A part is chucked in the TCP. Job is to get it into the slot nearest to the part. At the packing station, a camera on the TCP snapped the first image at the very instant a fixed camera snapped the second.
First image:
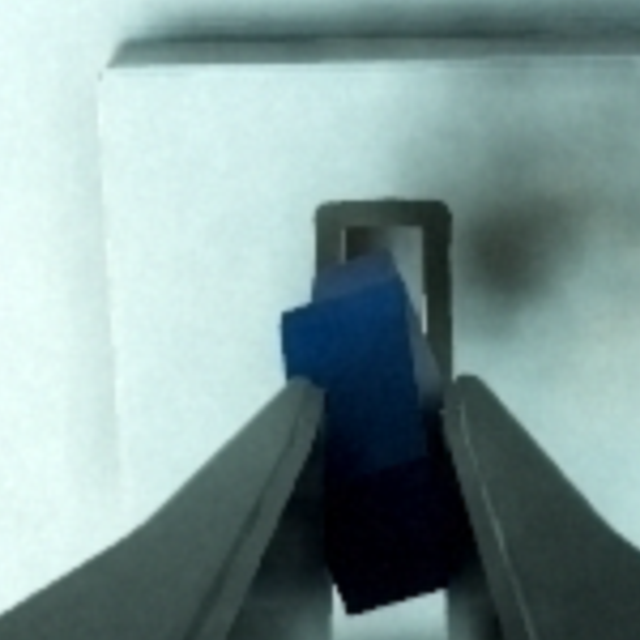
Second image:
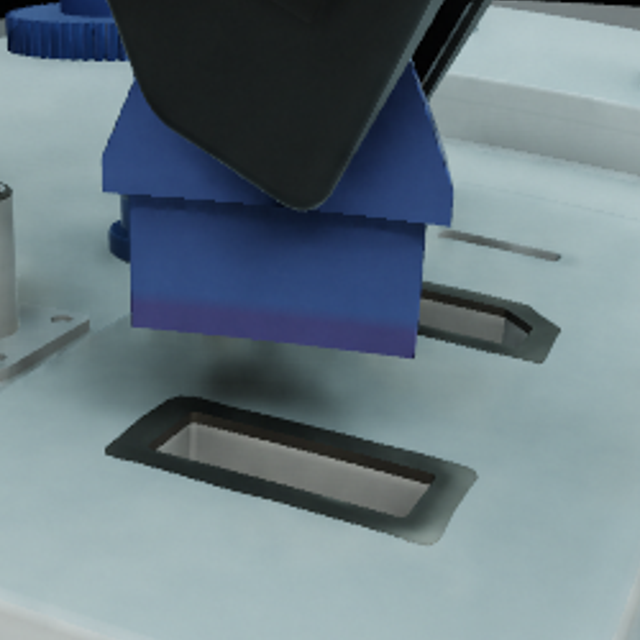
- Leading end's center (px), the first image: [390, 356]
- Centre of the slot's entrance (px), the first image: [384, 328]
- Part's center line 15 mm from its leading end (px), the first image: [389, 452]
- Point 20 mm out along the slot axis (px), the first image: [385, 440]
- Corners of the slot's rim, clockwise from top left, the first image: [339, 226], [424, 225], [427, 427], [345, 427]
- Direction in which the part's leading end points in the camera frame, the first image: [0.06, -0.22, 0.97]
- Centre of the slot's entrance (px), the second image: [291, 460]
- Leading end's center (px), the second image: [276, 324]
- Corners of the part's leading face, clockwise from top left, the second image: [146, 295], [412, 322], [415, 359], [130, 329]
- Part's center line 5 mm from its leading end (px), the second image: [279, 254]
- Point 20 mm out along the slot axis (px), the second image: [306, 178]
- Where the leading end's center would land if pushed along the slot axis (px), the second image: [269, 451]
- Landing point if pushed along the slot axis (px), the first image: [389, 308]
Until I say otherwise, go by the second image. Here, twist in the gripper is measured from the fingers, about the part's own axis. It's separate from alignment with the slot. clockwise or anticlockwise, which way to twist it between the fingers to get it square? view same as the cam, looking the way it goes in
clockwise
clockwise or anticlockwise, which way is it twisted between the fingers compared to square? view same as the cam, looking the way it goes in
anticlockwise
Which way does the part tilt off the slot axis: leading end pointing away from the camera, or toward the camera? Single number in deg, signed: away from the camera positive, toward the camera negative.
1
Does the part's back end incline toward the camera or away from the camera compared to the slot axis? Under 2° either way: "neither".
neither
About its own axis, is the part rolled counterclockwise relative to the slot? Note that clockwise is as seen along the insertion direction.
Yes
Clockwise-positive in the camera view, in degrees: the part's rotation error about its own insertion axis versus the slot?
-19°
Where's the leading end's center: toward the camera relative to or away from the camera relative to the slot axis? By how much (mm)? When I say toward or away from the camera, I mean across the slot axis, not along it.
1.1 mm away
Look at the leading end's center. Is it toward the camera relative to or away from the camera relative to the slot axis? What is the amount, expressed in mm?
1.1 mm away
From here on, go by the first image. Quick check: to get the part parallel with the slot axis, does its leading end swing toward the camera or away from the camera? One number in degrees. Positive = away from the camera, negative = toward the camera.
1
